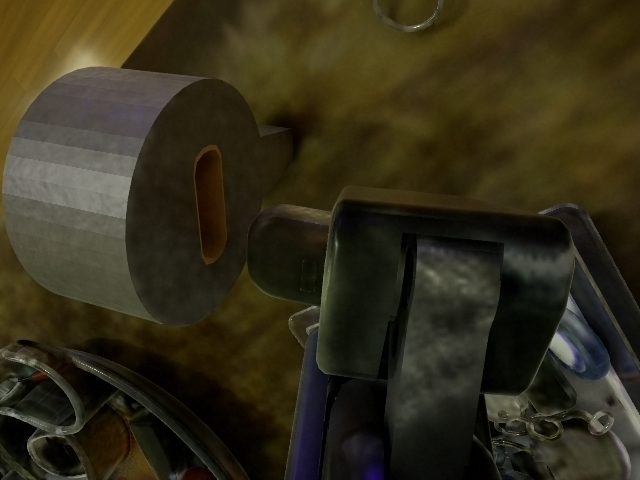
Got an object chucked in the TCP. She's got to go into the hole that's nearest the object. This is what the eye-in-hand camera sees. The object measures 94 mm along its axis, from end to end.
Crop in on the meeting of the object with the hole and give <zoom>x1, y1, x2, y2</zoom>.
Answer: <zoom>70, 80, 360, 370</zoom>
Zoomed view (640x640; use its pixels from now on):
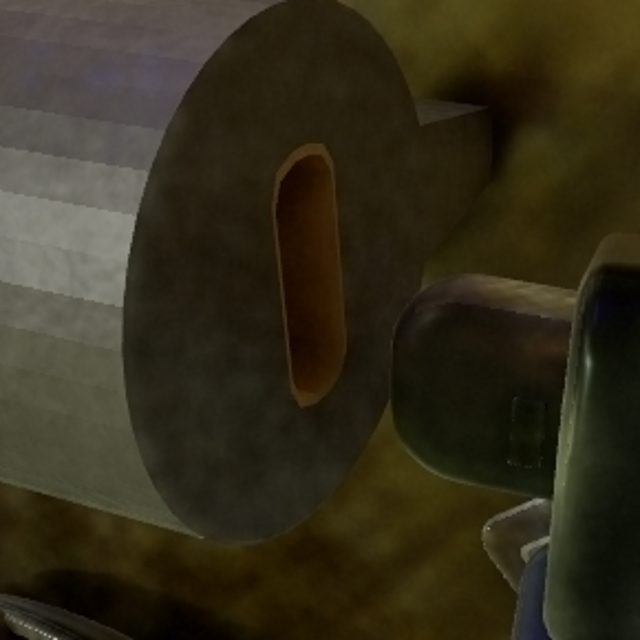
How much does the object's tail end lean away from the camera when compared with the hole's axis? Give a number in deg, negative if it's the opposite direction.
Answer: 8
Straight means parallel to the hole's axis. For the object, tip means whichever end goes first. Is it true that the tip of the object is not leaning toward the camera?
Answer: No
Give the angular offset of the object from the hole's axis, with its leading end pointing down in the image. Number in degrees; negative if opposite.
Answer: 1
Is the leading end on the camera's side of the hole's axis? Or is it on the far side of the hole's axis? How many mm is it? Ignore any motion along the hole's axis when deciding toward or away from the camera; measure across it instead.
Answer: Far side, 11.9 mm
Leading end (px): (393, 367)
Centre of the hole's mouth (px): (312, 280)
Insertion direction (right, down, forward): [-0.94, -0.19, 0.28]
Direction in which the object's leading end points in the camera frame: [-0.97, -0.18, 0.14]
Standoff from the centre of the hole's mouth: 10.8 mm
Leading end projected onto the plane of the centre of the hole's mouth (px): (334, 354)
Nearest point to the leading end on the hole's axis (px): (375, 292)
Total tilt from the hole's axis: 8 degrees
